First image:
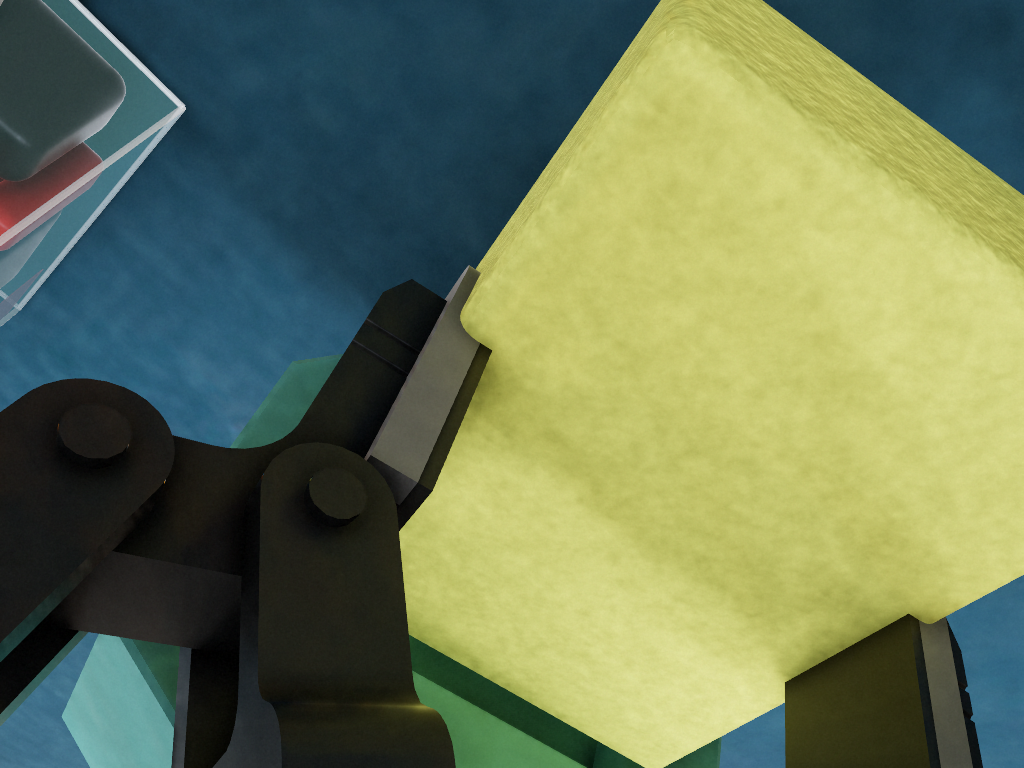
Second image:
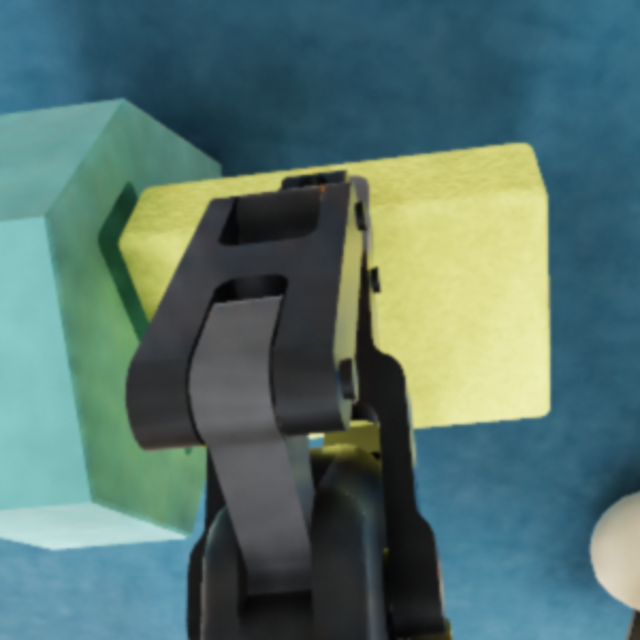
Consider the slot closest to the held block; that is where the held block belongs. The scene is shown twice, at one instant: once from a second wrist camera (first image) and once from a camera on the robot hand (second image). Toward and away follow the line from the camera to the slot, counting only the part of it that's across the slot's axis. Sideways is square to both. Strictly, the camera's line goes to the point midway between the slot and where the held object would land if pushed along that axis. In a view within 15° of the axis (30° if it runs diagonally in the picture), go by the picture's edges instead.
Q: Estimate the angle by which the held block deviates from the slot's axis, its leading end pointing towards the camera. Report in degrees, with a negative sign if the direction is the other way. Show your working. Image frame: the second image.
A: If it were straight, the held block would be seen about 70° from end-on
It's seen about 70° from end-on
Its tail end leans 70 - 70 = 0°
Answer: 0
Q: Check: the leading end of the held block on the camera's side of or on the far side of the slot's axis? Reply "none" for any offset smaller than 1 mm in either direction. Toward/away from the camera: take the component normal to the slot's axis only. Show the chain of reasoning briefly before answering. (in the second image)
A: The second image: leading end at [170, 325], slot at [160, 325]
The first image: leading end at [496, 612], slot at [481, 620]
Let g be the gap along the axis, d the offset away from the second image's camera, and s the offset downward in the second image
s ≈ 0.3 mm
In the second image it looks 2.4 mm out along the axis: 0.93 g + 0.36 d = 2.4
In the first image it looks 2.8 mm out along the axis: 0.61 g + 0.77 d - 0.17 s = 2.8
Solving: g = 1.7 mm, d = 2.4 mm
Answer: Far side
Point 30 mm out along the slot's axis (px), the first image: [574, 534]
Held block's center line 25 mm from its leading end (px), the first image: [575, 541]
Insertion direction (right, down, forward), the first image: [-0.48, 0.59, 0.65]
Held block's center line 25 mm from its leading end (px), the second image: [262, 315]
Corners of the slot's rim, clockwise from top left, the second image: [129, 176], [208, 388], [188, 460], [95, 238]
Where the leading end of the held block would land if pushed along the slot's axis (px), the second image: [164, 326]
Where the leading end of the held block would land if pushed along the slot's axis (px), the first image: [491, 616]
